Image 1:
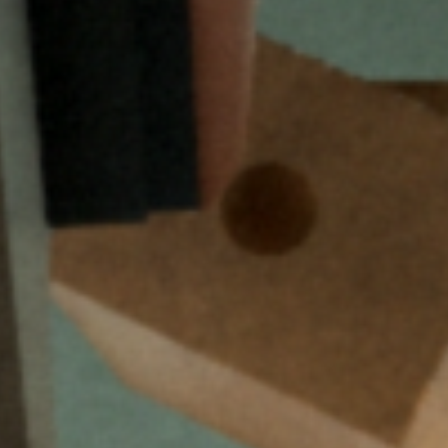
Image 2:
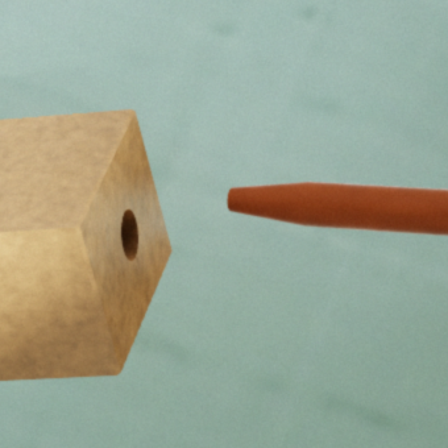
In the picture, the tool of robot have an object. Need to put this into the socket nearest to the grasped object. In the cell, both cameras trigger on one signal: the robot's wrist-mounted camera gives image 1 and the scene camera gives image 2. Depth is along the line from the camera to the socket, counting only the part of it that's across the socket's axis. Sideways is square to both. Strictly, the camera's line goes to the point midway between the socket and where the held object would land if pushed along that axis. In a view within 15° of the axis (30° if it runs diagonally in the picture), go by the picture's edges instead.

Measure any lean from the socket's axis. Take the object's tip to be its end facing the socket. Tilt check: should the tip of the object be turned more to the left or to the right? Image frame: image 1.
right

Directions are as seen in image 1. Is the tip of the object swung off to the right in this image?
No.

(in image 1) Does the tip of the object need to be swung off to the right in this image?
Yes.

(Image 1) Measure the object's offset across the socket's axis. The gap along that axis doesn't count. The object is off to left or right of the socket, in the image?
Left

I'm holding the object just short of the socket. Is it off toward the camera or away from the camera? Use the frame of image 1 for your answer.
It's off toward the camera.

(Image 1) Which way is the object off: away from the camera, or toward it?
toward

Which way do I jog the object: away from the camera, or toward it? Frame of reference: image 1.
away

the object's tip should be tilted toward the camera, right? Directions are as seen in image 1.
yes

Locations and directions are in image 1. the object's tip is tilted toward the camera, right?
no
